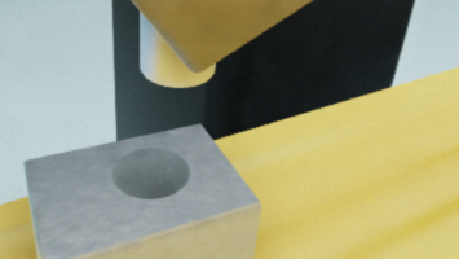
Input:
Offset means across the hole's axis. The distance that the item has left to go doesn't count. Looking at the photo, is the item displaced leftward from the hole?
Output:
No
